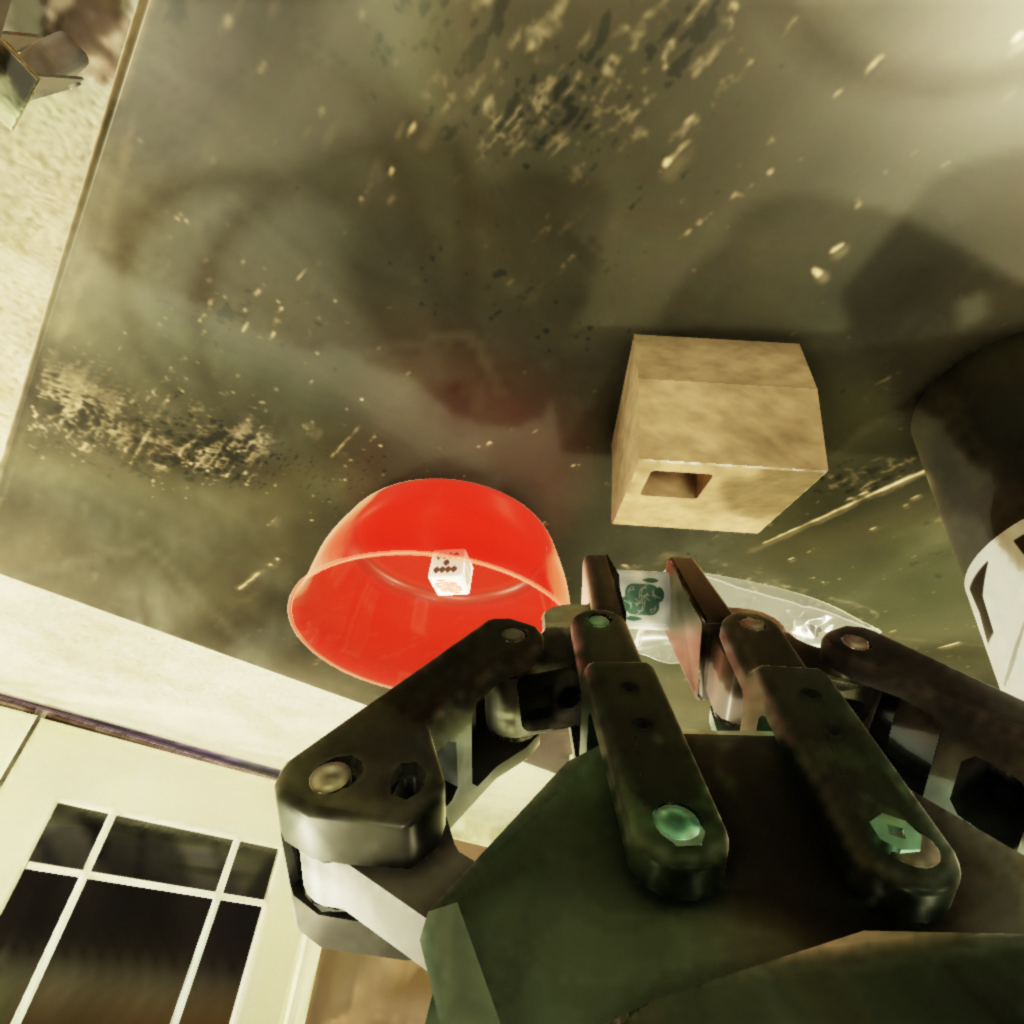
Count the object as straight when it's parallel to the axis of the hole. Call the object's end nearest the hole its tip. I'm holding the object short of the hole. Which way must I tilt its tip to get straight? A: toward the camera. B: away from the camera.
B

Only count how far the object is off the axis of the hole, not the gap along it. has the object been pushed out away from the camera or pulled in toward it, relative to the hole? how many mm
pushed out away from the camera, 2.1 mm

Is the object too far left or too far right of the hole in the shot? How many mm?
Left, 11.3 mm
